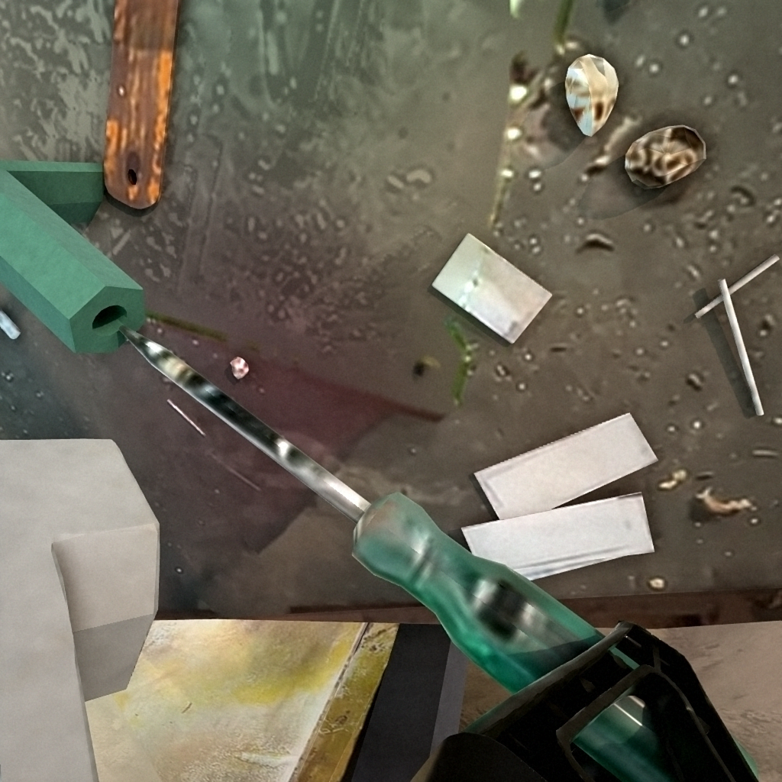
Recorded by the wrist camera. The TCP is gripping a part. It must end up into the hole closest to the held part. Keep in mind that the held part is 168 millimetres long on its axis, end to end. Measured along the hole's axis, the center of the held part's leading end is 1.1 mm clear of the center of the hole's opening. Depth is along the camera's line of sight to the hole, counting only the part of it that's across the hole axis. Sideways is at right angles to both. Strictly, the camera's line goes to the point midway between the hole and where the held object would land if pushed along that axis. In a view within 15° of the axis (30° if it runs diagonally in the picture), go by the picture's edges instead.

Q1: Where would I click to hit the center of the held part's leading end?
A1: (121, 327)
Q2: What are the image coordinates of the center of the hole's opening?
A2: (110, 320)
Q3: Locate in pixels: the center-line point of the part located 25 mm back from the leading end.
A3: (189, 380)
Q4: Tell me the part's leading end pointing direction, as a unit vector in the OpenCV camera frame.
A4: [-0.80, -0.55, 0.26]
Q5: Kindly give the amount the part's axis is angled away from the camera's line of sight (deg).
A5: 51
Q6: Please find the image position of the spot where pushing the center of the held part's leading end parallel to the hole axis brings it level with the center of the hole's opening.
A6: (118, 325)
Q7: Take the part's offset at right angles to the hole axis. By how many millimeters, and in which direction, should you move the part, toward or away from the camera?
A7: 3 mm toward the camera
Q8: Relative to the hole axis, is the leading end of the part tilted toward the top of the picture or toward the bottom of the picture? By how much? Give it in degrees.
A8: 4° down
